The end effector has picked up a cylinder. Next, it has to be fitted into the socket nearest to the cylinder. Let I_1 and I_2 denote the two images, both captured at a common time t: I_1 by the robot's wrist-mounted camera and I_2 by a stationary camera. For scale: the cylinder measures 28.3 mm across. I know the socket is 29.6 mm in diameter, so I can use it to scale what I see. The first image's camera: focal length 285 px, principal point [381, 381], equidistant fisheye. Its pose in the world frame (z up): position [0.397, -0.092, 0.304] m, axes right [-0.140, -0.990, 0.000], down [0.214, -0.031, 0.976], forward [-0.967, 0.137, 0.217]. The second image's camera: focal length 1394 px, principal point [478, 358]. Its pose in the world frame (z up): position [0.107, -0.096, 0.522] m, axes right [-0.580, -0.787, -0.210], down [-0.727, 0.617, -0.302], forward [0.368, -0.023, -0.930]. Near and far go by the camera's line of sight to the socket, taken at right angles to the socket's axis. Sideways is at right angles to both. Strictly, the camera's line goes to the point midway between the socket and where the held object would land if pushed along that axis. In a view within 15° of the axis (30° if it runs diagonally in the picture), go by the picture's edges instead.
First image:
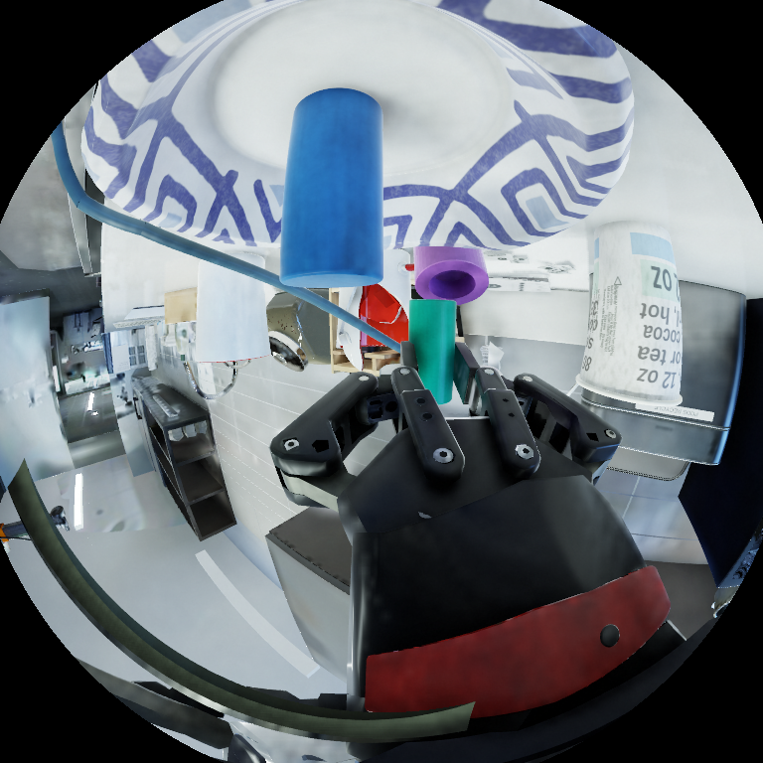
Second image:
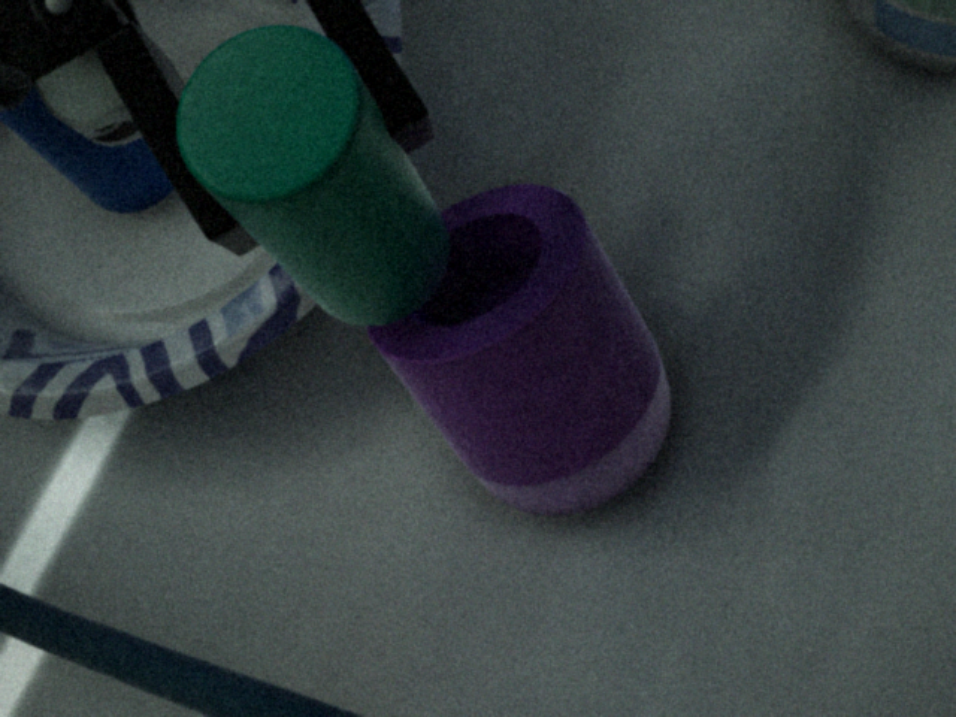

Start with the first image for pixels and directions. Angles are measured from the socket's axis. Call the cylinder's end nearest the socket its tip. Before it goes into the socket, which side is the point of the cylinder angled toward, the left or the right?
It's angled toward the right.
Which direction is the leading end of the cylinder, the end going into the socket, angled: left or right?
right
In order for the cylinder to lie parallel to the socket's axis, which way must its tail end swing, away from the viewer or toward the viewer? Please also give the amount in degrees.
32 degrees toward
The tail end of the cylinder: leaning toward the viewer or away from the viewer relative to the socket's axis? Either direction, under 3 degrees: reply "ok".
Away
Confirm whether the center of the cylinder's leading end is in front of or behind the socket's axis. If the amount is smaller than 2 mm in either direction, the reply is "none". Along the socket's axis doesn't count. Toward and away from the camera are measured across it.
In front
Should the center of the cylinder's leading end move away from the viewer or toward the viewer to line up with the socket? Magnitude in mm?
4.2 mm away
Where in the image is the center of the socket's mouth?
[452, 285]
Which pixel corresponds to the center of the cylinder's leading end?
[432, 300]
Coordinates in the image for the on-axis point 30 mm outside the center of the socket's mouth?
[456, 326]
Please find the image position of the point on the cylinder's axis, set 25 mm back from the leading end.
[431, 341]
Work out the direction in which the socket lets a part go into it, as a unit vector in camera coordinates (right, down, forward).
[0.04, -0.95, 0.31]
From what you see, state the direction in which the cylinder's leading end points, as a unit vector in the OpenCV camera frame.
[0.00, -0.97, -0.25]
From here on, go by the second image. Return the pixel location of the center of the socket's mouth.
[471, 268]
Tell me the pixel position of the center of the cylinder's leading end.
[376, 254]
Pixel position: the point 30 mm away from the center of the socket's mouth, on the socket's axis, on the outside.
[394, 150]
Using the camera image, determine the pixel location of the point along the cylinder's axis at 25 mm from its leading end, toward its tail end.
[337, 203]
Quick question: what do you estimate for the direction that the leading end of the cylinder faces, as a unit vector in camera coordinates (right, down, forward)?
[0.19, 0.27, 0.94]
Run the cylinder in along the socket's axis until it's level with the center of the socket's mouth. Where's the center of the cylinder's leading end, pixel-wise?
[410, 303]
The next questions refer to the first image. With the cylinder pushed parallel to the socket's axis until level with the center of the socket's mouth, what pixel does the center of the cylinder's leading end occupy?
[431, 282]
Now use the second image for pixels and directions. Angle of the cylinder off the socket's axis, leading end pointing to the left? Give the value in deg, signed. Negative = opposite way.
0
